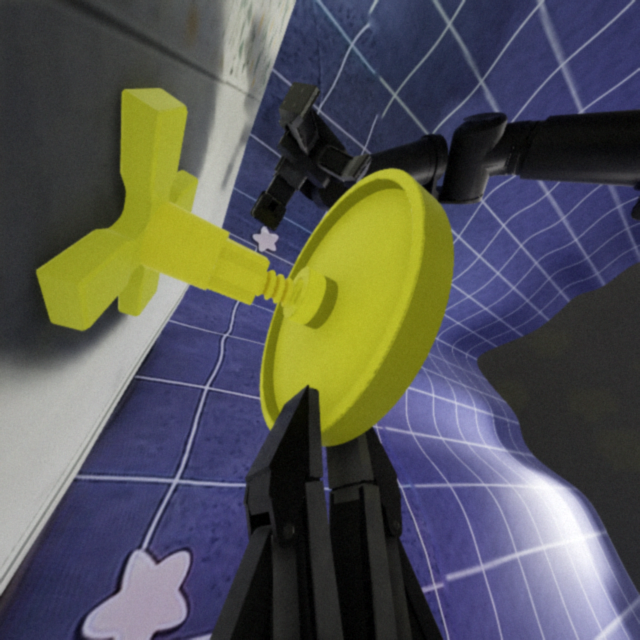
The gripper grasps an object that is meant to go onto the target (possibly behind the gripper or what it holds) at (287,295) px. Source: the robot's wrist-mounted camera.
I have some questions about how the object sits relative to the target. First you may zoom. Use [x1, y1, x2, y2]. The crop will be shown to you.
[250, 250, 350, 350]
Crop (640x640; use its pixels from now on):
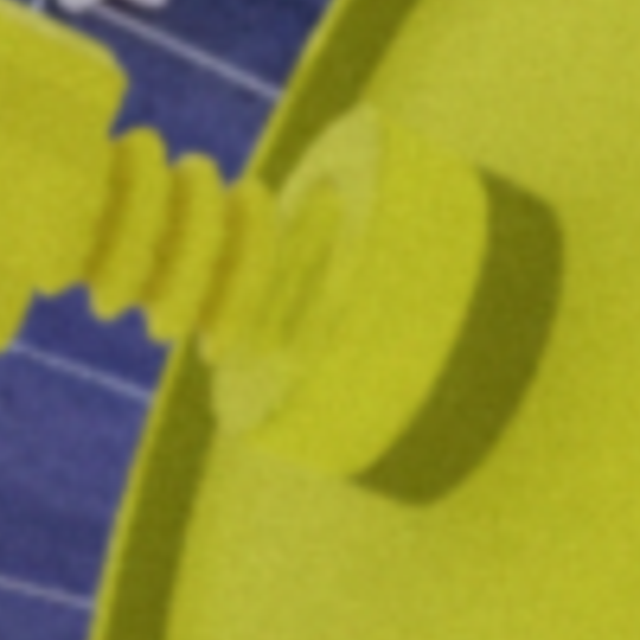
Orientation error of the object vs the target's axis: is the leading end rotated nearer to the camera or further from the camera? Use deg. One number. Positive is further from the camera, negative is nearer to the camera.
0.6
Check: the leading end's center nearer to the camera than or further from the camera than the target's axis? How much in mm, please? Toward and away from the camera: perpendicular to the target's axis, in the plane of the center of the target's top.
Unclear from this view: probably between 12.0 mm nearer and 0.0 mm. I'd look again from closer, or from another side.
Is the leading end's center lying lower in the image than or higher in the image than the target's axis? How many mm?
Higher, 4.3 mm
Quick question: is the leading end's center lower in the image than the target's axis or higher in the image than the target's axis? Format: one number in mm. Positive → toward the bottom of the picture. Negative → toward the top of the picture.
-4.3
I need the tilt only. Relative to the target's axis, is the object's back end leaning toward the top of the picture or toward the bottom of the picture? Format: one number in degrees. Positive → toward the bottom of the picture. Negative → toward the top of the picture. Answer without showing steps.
-0.7
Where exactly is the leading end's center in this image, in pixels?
(290, 270)
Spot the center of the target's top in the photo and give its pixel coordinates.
(241, 289)
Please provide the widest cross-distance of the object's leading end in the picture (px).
358 px
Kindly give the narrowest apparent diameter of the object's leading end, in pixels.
102 px
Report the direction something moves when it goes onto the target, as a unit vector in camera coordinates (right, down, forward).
[-0.83, -0.35, -0.43]
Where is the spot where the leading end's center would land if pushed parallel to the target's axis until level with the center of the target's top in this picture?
(269, 261)
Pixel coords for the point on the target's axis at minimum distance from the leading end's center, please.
(262, 298)
